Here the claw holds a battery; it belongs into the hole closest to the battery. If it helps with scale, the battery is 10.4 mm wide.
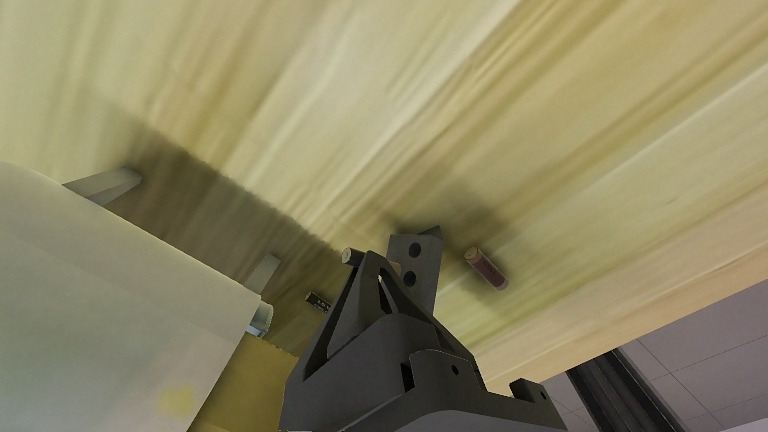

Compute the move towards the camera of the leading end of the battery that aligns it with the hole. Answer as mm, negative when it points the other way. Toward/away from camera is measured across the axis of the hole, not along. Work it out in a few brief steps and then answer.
Leading end at (396, 270), hole at (409, 279)
Gap along the axis ≈ 15.3 mm
Pushed straight in, it lands at (410, 274)
Its miss has a component of 0.2 px away from the camera
Scale that way ≈ 1.05 px/mm
Offset = 0.2 / 1.05 = 0.2 mm
Answer: 0.2

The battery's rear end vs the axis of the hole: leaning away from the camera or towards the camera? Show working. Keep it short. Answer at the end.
If it were straight, the battery would be seen about 44° from end-on
It's seen about 46° from end-on
Its rear end leans 46 - 44 = 2° away from the camera, so its leading end points towards the camera
Answer: away

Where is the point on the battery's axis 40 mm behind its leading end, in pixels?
(350, 256)

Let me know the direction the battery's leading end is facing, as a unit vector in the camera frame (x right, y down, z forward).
[0.72, 0.34, 0.61]

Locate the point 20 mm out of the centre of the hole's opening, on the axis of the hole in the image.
(390, 274)
